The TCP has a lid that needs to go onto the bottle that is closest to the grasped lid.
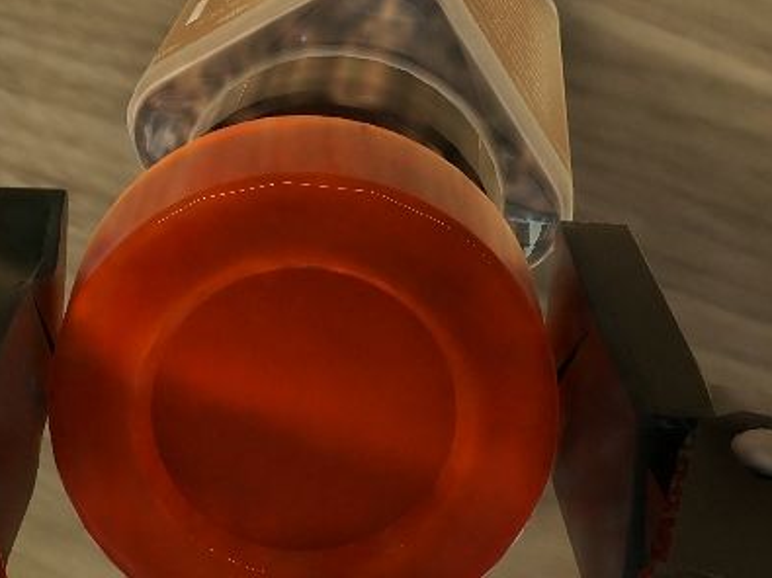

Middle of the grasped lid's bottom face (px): (303, 341)
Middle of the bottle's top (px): (326, 253)
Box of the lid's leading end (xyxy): [69, 114, 540, 555]
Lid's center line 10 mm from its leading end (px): (302, 388)
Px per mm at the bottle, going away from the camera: 8.5
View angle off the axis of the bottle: 26 degrees
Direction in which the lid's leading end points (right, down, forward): [0.04, -0.22, 0.97]
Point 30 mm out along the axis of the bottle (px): (292, 398)
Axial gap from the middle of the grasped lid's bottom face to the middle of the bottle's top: 22.8 mm
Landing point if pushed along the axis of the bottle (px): (327, 238)
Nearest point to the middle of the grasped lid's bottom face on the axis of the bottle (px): (301, 358)
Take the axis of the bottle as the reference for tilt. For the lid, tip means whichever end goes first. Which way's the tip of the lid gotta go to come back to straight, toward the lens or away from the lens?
Toward
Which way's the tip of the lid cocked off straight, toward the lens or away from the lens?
Away
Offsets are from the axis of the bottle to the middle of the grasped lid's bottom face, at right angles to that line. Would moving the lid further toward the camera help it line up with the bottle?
No
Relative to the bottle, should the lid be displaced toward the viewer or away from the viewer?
Away from the viewer
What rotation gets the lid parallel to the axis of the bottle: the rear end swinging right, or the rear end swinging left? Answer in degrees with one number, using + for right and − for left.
-5
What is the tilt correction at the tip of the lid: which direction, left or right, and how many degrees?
Right, 5°
